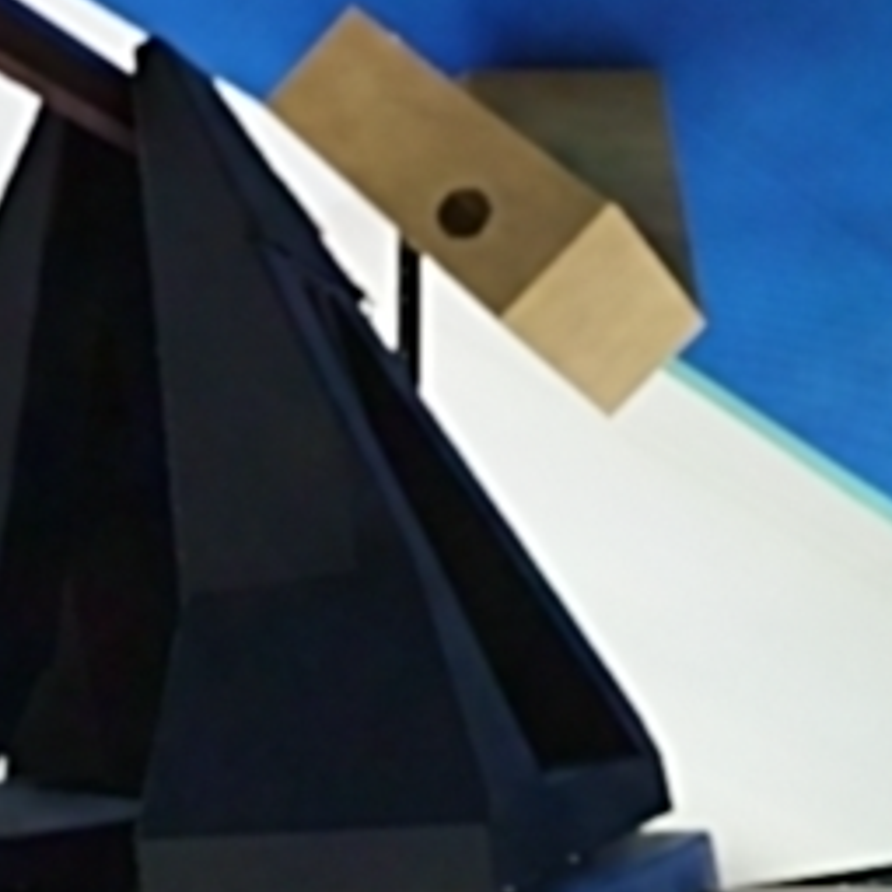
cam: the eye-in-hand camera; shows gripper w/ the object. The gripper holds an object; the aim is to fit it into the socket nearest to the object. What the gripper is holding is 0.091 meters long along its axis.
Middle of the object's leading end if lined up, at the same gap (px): (431, 180)
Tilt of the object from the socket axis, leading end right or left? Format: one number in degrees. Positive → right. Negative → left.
-3
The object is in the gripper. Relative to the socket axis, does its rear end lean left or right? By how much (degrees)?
Right, 3 deg
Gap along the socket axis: 12.4 mm
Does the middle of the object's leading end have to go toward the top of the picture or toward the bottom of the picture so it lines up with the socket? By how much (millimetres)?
Up, 3.8 mm
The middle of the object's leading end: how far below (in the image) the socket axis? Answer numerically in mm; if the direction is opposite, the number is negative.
3.8
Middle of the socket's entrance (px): (463, 213)
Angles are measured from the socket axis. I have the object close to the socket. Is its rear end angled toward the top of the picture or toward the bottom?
Bottom
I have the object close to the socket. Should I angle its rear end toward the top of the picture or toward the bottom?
Top
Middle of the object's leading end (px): (325, 232)
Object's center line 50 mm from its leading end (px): (152, 126)
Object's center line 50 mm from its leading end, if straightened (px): (129, 78)
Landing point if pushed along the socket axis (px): (361, 261)
